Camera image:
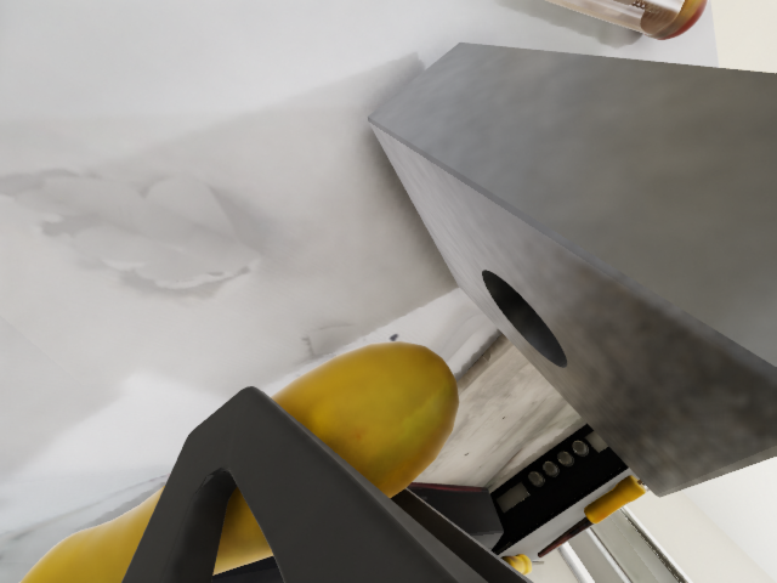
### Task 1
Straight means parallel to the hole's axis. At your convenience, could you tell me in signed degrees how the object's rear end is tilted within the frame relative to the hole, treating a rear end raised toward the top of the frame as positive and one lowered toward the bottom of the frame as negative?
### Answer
+5°
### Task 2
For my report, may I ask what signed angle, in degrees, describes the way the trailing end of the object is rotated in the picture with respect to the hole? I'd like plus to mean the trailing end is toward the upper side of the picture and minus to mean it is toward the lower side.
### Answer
+5°
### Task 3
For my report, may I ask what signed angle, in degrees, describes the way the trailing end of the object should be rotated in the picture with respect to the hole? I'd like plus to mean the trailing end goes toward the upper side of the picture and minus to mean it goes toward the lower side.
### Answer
-5°
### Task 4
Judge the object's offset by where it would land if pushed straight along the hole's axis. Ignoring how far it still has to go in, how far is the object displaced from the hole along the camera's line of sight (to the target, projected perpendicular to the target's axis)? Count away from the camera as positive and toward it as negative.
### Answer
-20.7 mm
